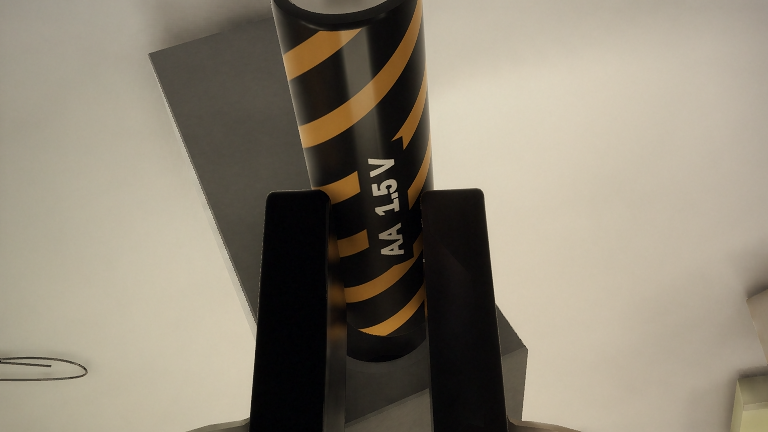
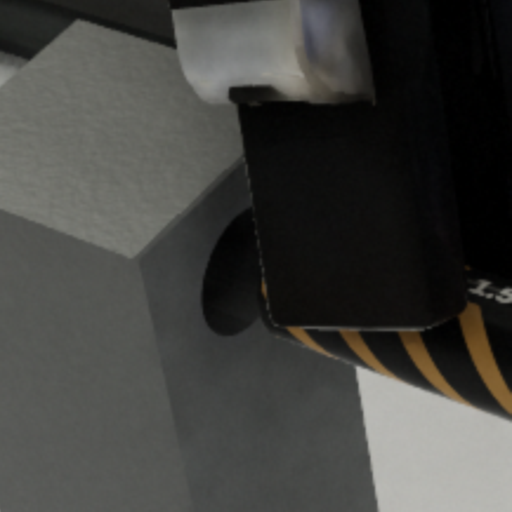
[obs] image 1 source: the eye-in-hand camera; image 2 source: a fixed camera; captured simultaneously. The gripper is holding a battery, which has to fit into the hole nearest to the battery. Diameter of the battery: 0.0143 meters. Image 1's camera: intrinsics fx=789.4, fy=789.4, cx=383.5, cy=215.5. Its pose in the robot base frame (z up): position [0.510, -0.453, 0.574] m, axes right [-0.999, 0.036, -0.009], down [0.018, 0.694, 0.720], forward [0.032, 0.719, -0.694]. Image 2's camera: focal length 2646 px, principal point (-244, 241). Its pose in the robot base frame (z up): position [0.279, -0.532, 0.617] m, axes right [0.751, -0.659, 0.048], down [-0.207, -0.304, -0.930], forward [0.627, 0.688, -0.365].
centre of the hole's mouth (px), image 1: (378, 316)
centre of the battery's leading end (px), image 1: (388, 296)
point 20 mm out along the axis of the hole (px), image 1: (366, 223)
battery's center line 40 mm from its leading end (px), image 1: (354, 56)
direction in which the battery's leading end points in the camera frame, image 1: [0.09, 0.68, 0.73]
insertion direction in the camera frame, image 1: [0.08, 0.69, 0.72]
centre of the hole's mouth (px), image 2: (244, 270)
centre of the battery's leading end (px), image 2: (291, 275)
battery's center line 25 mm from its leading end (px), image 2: (485, 341)
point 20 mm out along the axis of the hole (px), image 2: (390, 324)
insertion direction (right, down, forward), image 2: [-0.69, -0.29, 0.66]
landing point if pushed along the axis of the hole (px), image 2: (236, 255)
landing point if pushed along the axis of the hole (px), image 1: (392, 329)
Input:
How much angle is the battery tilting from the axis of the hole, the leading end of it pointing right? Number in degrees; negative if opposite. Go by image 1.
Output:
+1
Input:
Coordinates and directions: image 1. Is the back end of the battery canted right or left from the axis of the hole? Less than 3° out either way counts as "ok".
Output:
ok
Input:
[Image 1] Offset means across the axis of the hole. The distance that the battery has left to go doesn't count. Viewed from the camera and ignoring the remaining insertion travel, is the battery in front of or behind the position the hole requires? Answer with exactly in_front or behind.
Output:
in_front
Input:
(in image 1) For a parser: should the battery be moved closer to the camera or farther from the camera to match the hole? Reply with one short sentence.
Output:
It should be moved farther from the camera.
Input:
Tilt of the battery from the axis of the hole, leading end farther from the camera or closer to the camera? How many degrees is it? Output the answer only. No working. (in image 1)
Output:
farther, 1°
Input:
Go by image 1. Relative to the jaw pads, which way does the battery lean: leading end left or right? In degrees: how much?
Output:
right, 2°
